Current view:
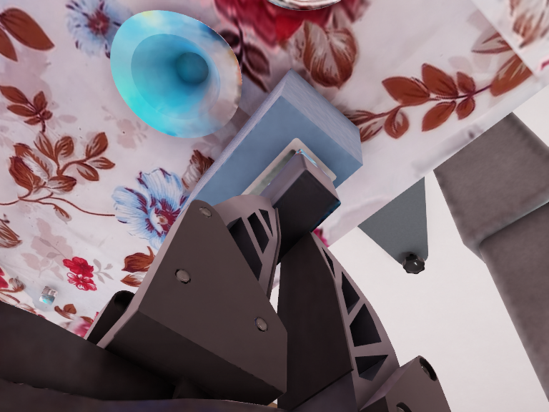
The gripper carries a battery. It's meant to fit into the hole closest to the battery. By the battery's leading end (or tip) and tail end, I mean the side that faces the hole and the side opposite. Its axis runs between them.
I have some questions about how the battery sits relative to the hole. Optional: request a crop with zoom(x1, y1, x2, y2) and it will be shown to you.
zoom(220, 100, 410, 290)
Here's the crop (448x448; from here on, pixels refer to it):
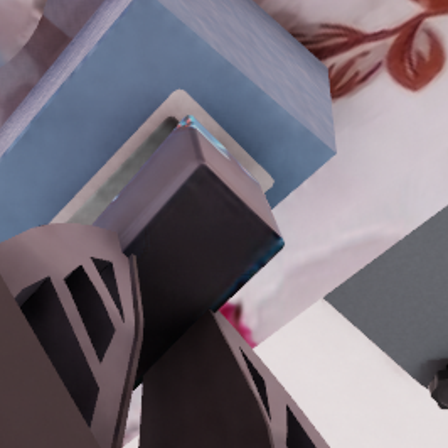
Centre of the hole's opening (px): (135, 226)
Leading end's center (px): (148, 234)
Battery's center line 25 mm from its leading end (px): (154, 300)
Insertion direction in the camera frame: [0.14, -0.58, 0.80]
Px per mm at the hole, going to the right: 5.2
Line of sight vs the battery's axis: 24 deg
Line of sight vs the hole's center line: 35 deg
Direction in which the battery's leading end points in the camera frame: [-0.02, -0.42, 0.91]
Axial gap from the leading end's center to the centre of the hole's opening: 9.3 mm
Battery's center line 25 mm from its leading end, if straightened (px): (128, 324)
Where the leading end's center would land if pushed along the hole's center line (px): (154, 206)
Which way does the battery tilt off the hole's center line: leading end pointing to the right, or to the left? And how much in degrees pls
Left, 7 deg
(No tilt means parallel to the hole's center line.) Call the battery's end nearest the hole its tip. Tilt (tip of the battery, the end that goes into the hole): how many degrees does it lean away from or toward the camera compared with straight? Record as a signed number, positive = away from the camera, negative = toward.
12°
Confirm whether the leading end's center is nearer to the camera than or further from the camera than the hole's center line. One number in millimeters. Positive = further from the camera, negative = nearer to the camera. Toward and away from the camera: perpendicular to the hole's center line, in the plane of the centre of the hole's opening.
-5.5
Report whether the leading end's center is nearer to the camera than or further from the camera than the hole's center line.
Nearer
